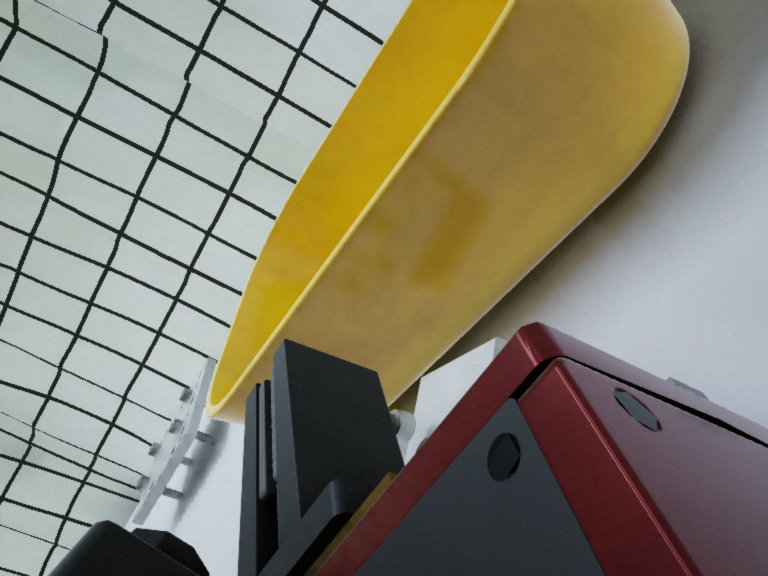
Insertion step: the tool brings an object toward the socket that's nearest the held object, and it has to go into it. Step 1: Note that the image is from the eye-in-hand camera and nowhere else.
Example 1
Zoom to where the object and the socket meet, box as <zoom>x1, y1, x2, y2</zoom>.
<zoom>350, 380, 470, 500</zoom>
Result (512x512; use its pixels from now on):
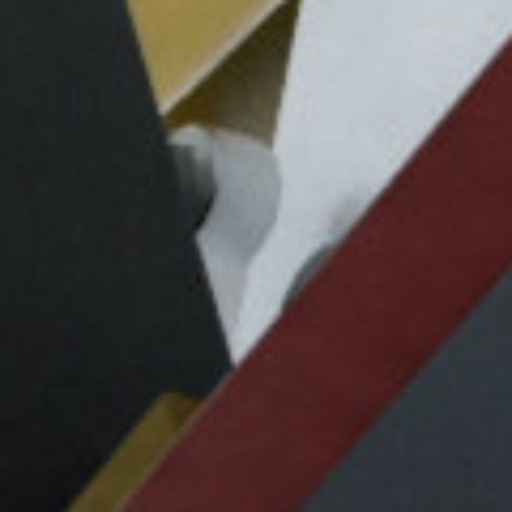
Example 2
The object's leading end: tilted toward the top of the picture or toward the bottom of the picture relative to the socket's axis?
Up
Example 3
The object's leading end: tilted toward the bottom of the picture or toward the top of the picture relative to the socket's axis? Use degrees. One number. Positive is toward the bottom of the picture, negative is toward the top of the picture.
-6.0
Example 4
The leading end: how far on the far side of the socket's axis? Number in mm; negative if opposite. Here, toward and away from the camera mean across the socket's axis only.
+1.9
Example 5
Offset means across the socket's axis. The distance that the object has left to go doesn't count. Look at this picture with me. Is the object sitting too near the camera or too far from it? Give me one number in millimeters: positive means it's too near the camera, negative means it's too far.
-1.9 mm
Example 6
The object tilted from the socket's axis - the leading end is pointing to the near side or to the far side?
Far side
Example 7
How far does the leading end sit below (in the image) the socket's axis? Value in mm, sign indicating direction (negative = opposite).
-4.9
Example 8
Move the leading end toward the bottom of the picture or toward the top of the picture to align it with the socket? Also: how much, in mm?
4.9 mm down
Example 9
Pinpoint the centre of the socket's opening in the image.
(315, 316)
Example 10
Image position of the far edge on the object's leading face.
(215, 192)
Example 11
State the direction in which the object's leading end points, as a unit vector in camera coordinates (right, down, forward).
[0.83, 0.35, 0.44]
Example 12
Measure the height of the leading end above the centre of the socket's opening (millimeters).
6.7
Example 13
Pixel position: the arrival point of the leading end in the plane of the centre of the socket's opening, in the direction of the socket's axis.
(330, 241)
